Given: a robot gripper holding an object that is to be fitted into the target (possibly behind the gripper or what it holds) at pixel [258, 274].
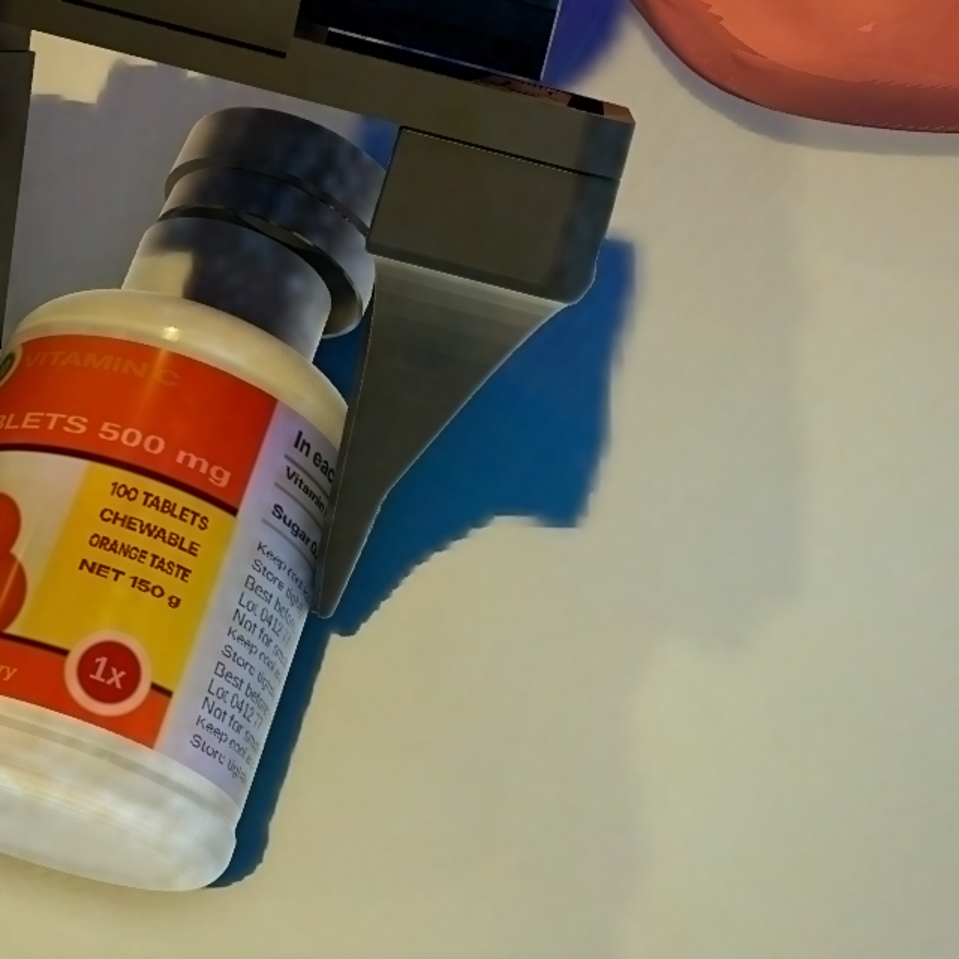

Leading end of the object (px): (236, 277)
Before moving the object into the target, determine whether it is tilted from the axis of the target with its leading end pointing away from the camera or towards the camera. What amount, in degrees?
1.3 deg away
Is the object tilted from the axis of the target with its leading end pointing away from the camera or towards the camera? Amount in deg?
1.3 deg away
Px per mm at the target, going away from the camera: 2.8
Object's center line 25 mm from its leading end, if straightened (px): (174, 407)
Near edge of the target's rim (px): (281, 227)
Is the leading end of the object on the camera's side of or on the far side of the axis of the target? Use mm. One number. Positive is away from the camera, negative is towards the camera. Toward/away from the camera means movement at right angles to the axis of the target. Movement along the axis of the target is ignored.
-1
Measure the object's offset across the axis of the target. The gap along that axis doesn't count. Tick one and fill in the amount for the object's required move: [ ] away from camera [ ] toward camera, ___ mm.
Away from camera, 1 mm
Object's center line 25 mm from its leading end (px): (185, 409)
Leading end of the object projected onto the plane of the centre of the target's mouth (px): (243, 262)
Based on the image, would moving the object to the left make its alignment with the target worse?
Yes
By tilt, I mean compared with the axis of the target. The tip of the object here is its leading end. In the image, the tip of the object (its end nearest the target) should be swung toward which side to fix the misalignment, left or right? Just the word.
right
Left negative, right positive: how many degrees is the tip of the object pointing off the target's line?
-3.6°
